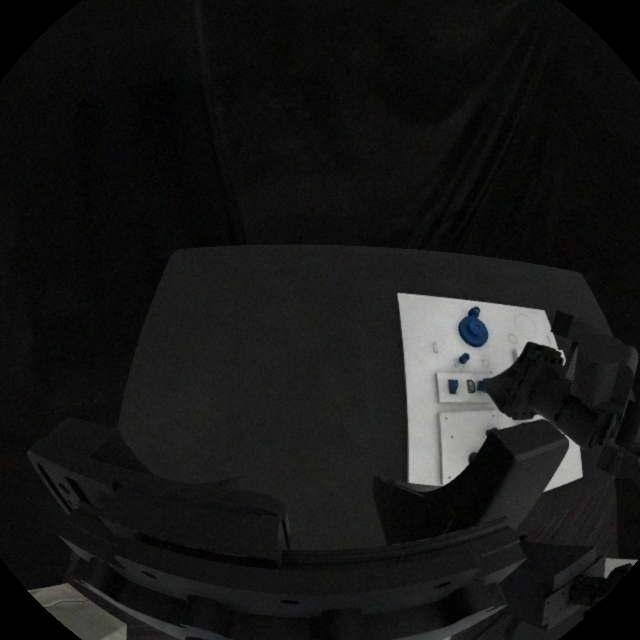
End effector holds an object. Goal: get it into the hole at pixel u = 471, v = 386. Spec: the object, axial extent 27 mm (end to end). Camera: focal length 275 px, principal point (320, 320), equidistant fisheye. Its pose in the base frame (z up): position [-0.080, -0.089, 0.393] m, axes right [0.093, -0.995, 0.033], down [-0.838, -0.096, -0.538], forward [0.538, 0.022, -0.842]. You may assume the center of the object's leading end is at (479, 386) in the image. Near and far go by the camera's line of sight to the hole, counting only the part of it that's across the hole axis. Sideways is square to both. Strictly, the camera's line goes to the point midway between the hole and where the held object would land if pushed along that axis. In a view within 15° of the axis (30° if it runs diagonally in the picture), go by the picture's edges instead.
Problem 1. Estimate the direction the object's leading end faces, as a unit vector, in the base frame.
[0.29, 0.22, -0.93]
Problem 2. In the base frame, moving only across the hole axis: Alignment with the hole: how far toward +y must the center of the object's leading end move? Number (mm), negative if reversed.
+13
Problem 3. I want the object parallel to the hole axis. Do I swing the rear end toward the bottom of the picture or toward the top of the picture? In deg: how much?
Can't tell exactly from this view: probably between 28.0 deg up and 11.0 deg down. I'd look again from closer, or from another side.
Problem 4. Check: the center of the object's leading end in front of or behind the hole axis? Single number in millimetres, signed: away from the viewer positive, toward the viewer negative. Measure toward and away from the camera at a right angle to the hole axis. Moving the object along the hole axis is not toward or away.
+11
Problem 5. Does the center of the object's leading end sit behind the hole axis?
yes
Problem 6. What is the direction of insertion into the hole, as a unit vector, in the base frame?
[0.00, 0.00, -1.00]
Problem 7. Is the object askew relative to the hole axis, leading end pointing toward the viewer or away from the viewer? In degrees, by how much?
Can't tell exactly from this view: probably between 16.0 deg toward and 23.0 deg away. A closer look or another angle would help.
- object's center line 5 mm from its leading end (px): (481, 386)
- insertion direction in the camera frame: [-0.03, 0.54, 0.84]
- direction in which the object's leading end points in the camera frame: [-0.22, 0.24, 0.95]
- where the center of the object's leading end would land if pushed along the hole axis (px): (478, 387)
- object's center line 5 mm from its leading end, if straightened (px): (480, 385)
